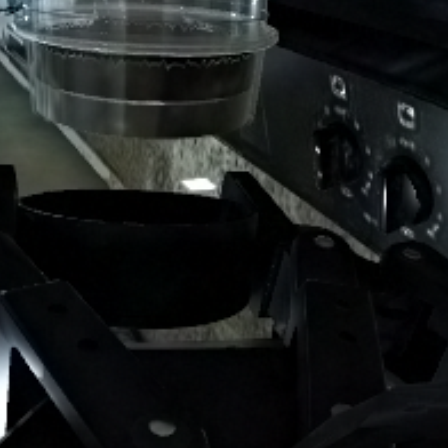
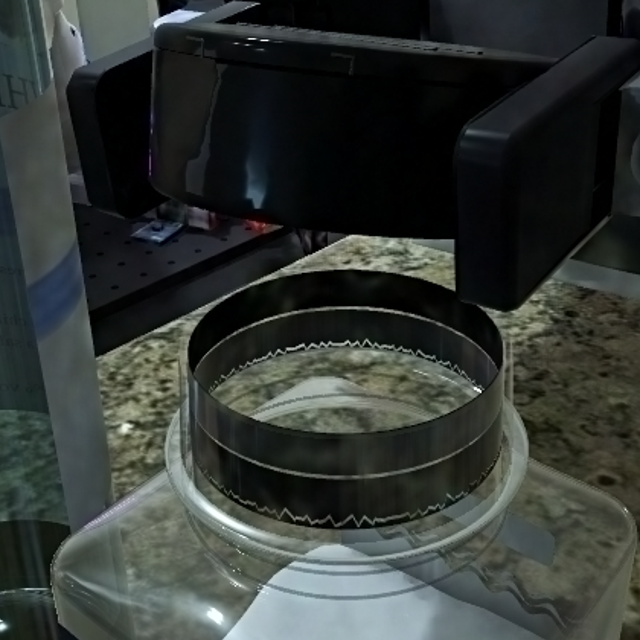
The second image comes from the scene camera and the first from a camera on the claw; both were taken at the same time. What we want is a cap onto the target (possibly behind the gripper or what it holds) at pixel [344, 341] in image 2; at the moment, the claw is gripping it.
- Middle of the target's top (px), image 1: (142, 106)
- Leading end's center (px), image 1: (136, 204)
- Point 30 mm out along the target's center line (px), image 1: (135, 231)
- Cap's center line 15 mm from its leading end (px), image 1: (132, 269)
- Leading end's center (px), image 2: (347, 195)
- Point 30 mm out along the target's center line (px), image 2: (342, 145)
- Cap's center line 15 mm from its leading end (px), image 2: (359, 83)
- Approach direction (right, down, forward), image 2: [0.03, 0.85, 0.53]
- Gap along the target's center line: 21.9 mm
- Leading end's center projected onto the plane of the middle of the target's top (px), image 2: (348, 333)
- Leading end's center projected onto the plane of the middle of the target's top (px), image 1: (141, 109)
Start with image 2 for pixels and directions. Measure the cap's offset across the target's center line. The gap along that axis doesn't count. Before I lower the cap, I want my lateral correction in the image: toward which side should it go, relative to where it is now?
The left.
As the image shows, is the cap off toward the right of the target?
Yes
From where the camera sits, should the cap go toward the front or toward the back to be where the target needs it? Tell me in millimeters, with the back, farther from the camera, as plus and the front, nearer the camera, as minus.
-2.4 mm
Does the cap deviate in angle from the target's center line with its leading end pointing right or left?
Left
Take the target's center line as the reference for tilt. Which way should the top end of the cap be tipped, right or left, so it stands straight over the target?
It should be tipped left.
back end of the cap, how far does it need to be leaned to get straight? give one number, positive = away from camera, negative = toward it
-14°
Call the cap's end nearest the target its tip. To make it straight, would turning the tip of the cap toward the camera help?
No
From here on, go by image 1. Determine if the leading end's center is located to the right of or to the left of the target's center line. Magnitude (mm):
Left, 0.3 mm
